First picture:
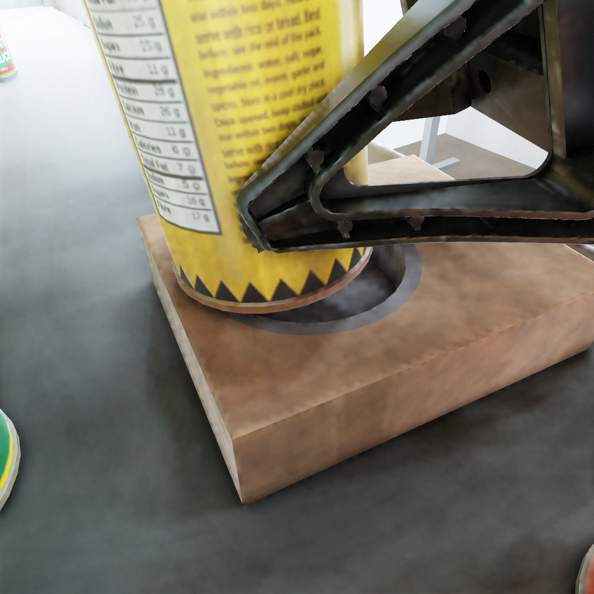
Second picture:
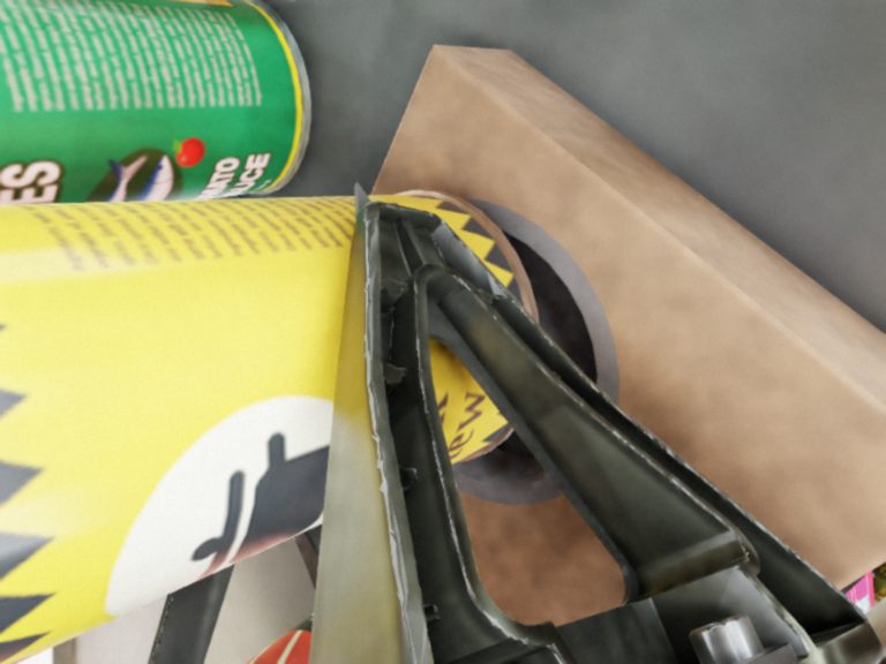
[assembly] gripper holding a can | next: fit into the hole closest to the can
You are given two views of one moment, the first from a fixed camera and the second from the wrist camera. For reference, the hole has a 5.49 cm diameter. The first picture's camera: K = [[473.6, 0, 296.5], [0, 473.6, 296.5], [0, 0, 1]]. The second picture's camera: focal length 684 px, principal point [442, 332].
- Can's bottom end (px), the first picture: [273, 248]
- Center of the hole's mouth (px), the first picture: [306, 256]
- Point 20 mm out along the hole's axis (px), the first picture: [306, 191]
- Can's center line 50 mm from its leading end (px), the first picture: [234, 46]
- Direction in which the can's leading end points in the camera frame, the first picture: [0.12, 0.76, 0.63]
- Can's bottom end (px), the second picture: [429, 327]
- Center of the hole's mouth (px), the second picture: [471, 358]
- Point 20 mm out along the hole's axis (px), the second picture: [405, 391]
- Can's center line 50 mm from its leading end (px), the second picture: [195, 382]
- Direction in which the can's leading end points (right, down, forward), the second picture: [0.67, -0.16, 0.72]
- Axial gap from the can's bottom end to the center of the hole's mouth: 4.5 mm
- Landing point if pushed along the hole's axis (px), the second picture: [443, 322]
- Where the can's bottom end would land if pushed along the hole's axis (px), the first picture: [273, 262]
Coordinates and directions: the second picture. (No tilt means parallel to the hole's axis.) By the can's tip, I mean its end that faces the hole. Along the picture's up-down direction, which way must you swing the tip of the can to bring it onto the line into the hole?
Upward
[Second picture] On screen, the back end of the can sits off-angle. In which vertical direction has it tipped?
Up
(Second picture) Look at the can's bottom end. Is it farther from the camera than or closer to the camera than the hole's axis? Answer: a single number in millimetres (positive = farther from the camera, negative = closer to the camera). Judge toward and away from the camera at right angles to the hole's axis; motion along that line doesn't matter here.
2.8
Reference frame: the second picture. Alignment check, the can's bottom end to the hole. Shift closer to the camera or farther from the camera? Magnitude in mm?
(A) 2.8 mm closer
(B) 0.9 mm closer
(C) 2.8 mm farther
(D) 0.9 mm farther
A
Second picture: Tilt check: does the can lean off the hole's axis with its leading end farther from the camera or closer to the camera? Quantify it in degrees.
0°
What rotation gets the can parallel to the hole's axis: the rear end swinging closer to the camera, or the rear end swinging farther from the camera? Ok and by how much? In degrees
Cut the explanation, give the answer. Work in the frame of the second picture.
0°
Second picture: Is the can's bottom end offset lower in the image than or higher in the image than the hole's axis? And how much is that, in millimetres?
Higher, 9.0 mm
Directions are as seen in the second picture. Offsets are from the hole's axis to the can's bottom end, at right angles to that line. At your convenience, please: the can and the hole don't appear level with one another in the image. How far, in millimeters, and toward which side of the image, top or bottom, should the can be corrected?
Toward the bottom, 9.0 mm
